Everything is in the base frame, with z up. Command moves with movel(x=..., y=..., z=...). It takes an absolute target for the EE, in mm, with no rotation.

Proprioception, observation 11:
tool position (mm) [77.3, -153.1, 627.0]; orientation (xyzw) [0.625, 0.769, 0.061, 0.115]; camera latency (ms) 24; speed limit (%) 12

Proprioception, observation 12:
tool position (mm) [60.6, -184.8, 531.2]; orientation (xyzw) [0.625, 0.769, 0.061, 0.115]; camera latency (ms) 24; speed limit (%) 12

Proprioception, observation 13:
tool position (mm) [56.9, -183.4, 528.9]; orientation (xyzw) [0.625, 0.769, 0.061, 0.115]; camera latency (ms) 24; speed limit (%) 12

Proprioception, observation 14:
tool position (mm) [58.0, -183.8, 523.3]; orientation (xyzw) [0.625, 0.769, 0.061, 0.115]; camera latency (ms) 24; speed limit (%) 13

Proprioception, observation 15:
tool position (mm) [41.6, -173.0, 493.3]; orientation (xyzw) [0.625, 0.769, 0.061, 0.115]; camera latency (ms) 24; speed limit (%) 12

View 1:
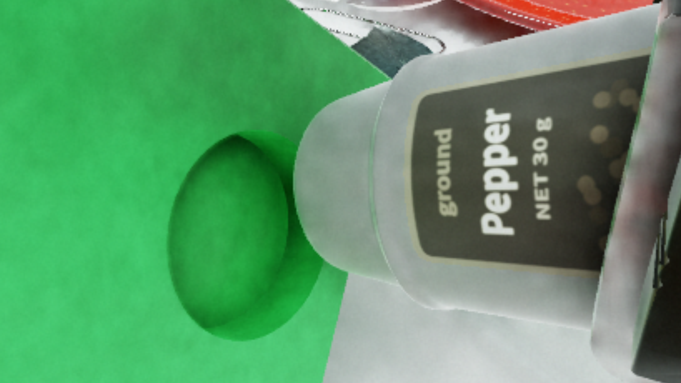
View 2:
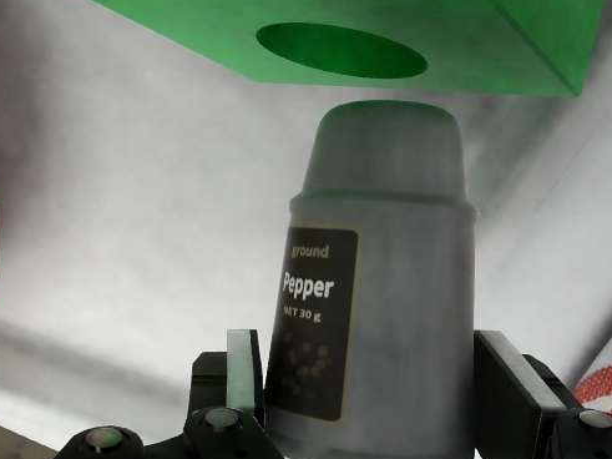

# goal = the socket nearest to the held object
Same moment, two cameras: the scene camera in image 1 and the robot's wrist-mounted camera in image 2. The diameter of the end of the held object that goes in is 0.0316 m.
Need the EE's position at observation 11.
[77.3, -153.1, 627.0]

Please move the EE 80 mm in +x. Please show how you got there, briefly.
Now at [41.6, -173.0, 493.3]
Move by [80.0, 0.0, 0.0]
x: 41.6 + 80.0 = 121.6
y: -173.0 + 0.0 = -173.0
z: 493.3 + 0.0 = 493.3
So: movel(x=121.6, y=-173.0, z=493.3)
